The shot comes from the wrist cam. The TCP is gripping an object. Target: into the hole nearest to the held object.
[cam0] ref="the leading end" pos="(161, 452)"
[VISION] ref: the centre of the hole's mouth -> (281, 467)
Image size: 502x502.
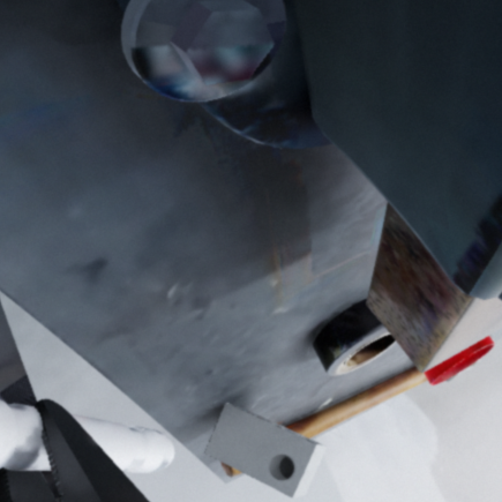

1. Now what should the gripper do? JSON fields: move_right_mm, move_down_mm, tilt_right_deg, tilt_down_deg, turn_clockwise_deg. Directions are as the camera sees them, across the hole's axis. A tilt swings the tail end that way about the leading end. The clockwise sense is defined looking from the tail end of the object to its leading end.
{"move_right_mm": 0.4, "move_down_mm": 5.0, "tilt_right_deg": -6, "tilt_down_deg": 1, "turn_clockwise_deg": 0}
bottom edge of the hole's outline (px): (281, 480)
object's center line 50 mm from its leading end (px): (68, 442)
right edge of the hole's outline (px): (294, 467)
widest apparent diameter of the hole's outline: 26 px
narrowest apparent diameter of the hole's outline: 25 px
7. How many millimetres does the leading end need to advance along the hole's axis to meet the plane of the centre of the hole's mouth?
Hard to tell from nearly end-on: roughly 137 to 166 mm. A look from the side would settle it.
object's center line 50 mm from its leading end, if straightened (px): (49, 447)
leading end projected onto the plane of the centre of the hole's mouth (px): (280, 458)
